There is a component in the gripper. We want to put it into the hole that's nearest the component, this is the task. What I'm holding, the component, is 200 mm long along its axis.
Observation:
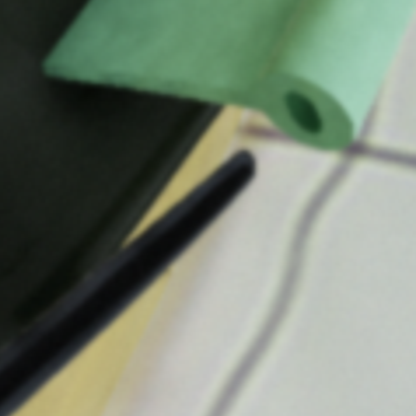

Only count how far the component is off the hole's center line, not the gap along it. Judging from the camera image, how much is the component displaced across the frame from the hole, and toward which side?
3 mm toward the left
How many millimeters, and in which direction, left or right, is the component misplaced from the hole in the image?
3 mm, left
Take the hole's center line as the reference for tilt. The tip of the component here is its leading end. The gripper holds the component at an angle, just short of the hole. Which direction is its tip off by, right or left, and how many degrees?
Right, 12.8 degrees
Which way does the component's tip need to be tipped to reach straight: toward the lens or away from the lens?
Toward the lens, by 13.1°.
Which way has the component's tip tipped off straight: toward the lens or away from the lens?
Away from the lens, by 13.1°.
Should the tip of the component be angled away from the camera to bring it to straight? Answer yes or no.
no
